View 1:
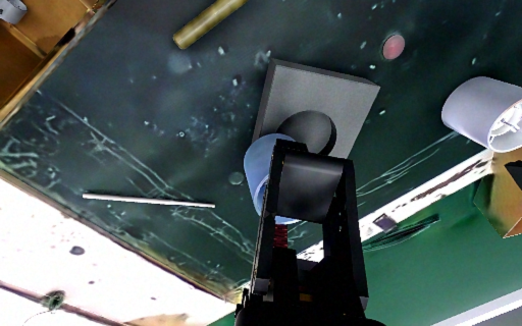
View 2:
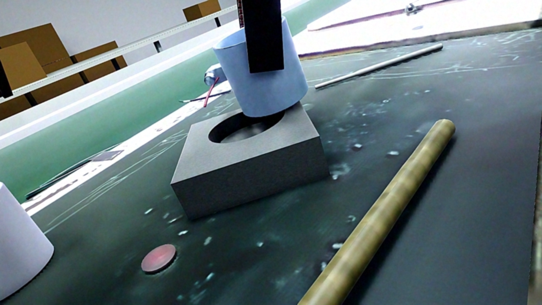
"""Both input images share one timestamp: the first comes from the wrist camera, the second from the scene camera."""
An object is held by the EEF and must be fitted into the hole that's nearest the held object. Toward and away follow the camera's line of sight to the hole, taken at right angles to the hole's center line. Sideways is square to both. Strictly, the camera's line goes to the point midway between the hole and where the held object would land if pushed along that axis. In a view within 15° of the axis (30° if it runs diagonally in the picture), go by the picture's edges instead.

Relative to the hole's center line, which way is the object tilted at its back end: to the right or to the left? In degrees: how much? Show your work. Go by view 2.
Leading end at (275, 98)
20 mm back along its center line: (266, 76)
If it were straight, that would be at (267, 74)
The difference has a component of 1.8 px to the left
At about 1.29 px/mm, that's 1.8 / 1.29 = 1.4 mm
Its back end leans asin(1.4 / 20) = 4° that way, so its leading end points to the right
Answer: 4° left
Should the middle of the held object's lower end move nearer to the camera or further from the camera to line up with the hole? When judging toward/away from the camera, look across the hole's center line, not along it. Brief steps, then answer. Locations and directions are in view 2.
View 2: leading end at (275, 98), hole at (246, 123)
View 1: leading end at (272, 160), hole at (305, 141)
Let g be the gap along the axis, d the offset away from view 2's camera, and s the offset to the right in view 2
s ≈ 27.3 mm
In view 2 it looks 10.2 mm out along the axis: 0.94 g + 0.33 d - 0.02 s = 10.2
In view 1 it looks -34.8 mm across the axis (right is positive): -0.66 d - 0.75 s = -34.8
Solving: g = 3.8 mm, d = 21.7 mm
Answer: nearer
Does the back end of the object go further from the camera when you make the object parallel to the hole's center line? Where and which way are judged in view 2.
yes
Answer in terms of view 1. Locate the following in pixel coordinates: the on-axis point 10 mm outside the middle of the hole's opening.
(308, 146)
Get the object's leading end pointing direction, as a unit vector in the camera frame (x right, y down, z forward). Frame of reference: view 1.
[-0.21, -0.49, 0.85]
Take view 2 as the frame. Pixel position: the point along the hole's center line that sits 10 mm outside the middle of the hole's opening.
(241, 110)
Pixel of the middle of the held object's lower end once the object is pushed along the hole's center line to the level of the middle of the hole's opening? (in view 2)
(276, 103)
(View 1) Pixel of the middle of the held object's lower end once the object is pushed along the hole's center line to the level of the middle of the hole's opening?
(272, 158)
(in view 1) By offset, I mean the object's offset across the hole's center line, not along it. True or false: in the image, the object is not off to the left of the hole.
False
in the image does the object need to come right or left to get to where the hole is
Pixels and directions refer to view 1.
right
